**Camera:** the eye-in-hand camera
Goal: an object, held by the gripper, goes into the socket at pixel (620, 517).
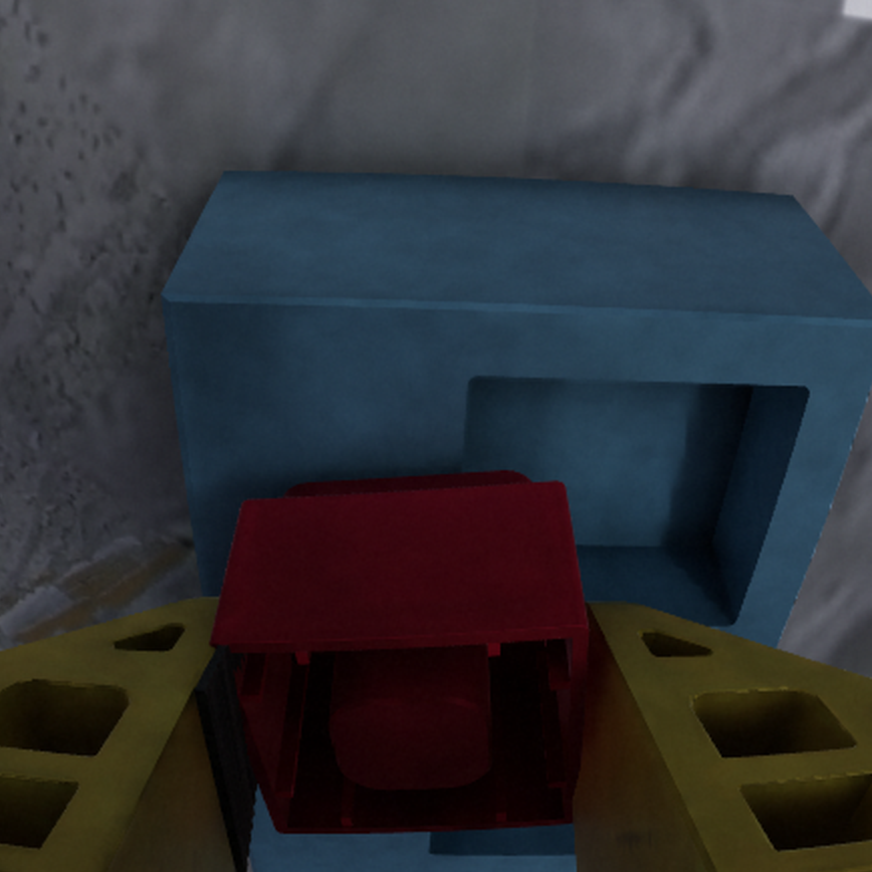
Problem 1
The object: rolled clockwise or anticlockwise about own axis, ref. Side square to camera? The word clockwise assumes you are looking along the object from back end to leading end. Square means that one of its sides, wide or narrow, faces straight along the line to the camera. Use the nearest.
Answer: anticlockwise
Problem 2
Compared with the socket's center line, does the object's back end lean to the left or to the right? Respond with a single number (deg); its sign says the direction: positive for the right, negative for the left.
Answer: 0.2
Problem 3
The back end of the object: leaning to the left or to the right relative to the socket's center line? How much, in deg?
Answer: 0.2° right
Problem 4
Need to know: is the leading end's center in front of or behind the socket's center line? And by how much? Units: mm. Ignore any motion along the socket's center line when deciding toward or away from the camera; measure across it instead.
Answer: 3.0 mm behind
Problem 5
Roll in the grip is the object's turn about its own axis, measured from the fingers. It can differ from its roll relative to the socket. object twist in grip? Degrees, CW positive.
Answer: -6.5°
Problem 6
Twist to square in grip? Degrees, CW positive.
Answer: +6.5°
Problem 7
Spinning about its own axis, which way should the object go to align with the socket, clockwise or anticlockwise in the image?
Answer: It should go clockwise.
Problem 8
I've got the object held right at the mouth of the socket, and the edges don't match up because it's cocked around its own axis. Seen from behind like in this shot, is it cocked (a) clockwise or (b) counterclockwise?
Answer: b
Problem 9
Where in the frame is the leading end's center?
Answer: (416, 567)
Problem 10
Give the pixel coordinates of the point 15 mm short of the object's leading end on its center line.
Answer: (413, 671)
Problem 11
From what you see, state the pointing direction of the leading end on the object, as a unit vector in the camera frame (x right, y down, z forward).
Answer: [0.04, -0.54, 0.84]
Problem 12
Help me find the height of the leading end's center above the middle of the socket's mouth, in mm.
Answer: 1.5
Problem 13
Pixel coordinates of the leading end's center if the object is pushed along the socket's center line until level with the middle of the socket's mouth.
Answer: (416, 558)
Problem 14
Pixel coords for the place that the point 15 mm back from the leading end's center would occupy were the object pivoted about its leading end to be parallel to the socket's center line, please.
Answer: (413, 671)
